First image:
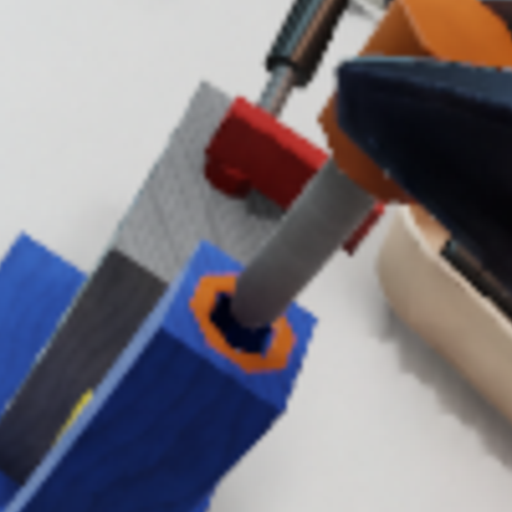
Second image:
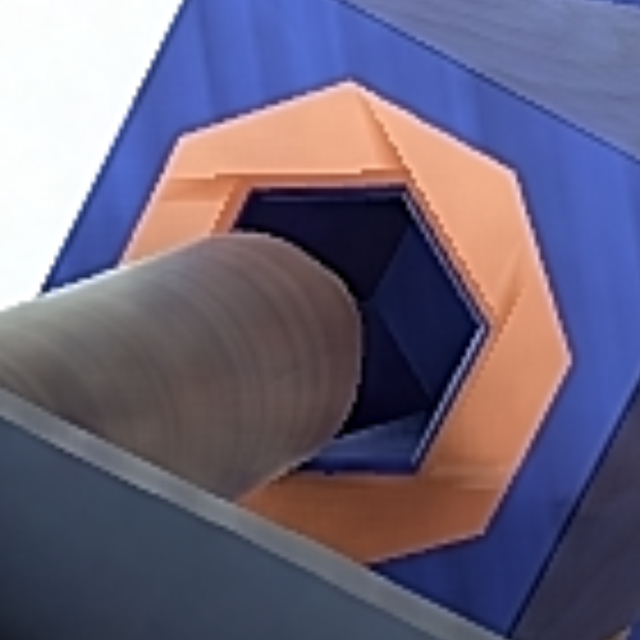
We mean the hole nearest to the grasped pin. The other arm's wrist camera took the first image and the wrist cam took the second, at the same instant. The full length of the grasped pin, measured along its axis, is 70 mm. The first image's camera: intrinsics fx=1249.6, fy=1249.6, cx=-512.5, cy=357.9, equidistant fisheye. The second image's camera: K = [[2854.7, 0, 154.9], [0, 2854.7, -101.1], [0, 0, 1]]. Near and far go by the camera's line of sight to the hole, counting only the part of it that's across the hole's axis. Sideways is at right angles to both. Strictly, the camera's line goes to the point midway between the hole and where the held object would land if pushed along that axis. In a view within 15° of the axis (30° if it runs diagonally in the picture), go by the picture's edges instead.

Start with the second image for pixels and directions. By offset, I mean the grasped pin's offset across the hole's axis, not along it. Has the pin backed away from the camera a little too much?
Yes

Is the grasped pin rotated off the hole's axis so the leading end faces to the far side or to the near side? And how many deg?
Near side, 4°

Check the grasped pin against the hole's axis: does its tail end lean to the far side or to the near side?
Far side

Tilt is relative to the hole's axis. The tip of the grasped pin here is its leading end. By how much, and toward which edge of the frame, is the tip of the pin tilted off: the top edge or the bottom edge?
6° toward the top edge

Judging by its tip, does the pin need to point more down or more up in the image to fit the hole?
down
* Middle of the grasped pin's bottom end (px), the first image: (245, 312)
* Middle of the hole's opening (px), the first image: (243, 321)
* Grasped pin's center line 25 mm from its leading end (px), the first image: (316, 227)
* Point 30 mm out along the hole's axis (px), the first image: (330, 204)
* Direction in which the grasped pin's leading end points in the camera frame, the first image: [0.03, 0.49, 0.87]
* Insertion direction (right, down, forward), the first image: [-0.03, 0.57, 0.82]
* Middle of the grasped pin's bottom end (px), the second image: (292, 331)
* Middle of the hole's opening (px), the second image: (328, 328)
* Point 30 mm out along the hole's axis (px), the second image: (36, 384)
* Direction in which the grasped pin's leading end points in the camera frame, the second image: [0.42, -0.03, 0.91]
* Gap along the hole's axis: 0.0023 m
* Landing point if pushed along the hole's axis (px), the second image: (310, 327)
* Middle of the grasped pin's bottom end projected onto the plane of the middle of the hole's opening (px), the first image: (239, 320)
